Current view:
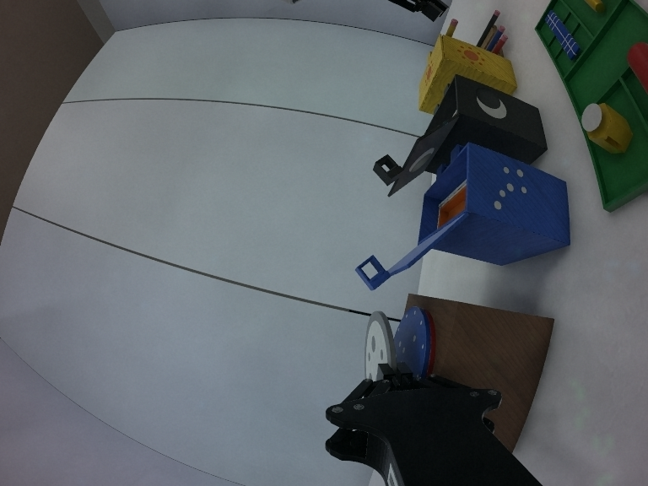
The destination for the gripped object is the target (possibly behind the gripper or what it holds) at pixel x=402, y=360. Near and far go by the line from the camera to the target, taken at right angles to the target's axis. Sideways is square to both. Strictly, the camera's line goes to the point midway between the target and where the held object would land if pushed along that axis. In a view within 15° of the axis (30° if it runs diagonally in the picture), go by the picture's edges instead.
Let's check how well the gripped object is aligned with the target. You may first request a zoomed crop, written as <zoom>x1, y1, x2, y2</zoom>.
<zoom>280, 226, 540, 486</zoom>
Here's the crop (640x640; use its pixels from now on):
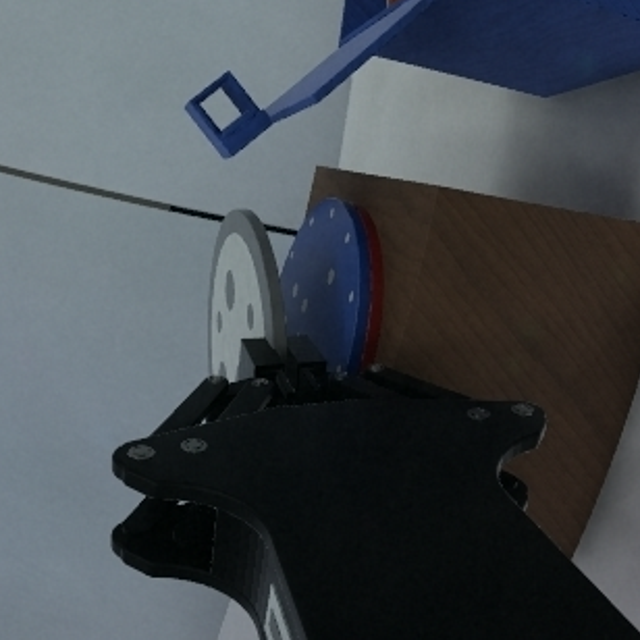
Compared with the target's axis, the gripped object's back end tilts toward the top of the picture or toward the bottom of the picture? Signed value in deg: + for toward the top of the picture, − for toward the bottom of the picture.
-12.6
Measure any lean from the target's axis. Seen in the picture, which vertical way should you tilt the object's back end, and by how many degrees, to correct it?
Up, 12.6°
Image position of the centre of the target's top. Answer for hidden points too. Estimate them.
(302, 331)
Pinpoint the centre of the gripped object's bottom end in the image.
(246, 346)
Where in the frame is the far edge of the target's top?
(266, 327)
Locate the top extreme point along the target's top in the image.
(324, 198)
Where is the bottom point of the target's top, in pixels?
(274, 464)
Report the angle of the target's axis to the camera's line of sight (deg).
72.1
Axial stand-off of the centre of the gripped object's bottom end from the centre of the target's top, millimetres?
18.0 mm
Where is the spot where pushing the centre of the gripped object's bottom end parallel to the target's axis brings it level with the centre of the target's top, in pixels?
(297, 354)
